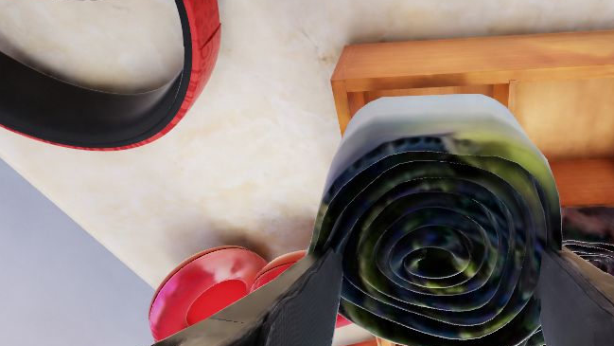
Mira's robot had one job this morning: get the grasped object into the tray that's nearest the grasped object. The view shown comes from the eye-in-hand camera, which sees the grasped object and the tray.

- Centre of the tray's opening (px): (431, 155)
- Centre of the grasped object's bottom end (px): (433, 178)
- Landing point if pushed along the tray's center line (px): (431, 134)

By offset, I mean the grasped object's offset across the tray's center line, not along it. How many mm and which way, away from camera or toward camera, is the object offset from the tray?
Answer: 13 mm toward the camera.

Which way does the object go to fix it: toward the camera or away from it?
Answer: Away from the camera, 13 mm.

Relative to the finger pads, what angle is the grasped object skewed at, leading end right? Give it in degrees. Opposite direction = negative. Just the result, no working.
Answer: 1

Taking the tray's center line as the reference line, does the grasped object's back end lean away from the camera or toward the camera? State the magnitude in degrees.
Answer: Toward, 11 deg

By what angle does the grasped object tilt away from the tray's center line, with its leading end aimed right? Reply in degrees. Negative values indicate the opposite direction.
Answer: 1
